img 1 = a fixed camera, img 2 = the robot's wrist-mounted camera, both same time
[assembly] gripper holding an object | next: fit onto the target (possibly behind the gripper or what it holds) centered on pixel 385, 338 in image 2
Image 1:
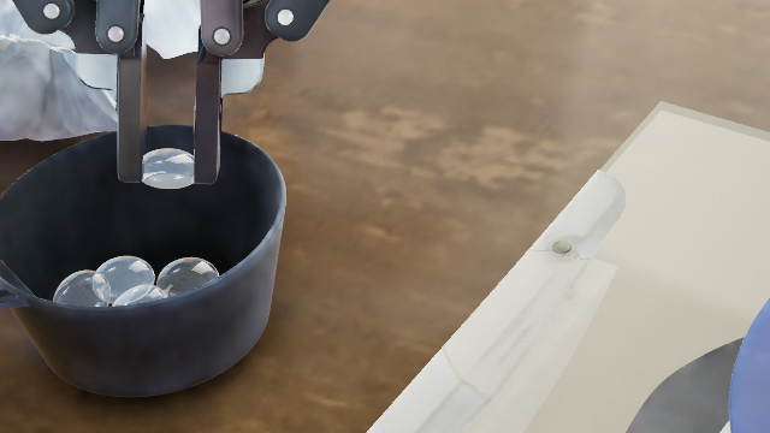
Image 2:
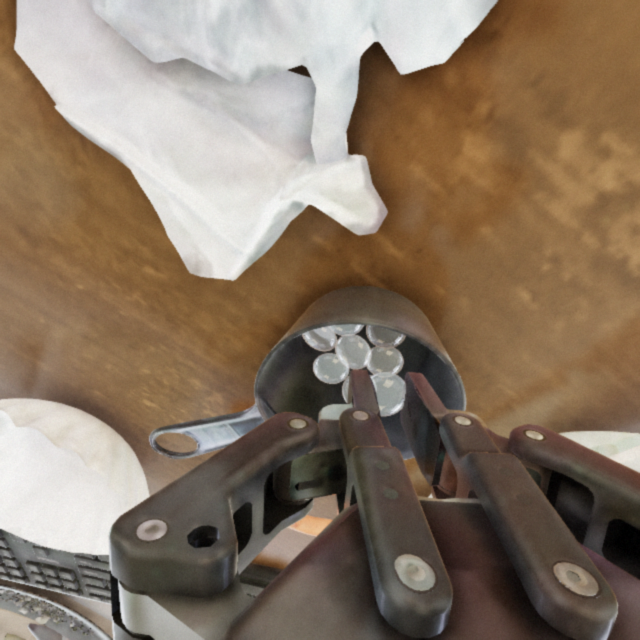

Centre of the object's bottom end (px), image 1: (168, 180)
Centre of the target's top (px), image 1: (185, 267)
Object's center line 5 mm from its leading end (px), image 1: (168, 164)
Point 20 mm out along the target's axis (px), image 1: (174, 214)
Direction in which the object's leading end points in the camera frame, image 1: [-0.04, 0.93, 0.36]
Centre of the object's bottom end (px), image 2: (382, 389)
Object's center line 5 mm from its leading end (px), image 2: (384, 396)
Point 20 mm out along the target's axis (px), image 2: (383, 368)
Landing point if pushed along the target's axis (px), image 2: (386, 339)
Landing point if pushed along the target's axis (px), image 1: (185, 267)
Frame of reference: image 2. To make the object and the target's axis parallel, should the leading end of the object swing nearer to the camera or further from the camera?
Nearer
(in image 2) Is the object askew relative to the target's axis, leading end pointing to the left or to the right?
Left
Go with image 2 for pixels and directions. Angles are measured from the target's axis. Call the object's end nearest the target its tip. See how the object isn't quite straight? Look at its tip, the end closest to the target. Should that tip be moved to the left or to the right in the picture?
Right
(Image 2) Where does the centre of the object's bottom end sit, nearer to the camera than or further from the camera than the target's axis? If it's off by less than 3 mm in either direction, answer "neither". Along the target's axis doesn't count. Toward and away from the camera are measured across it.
neither
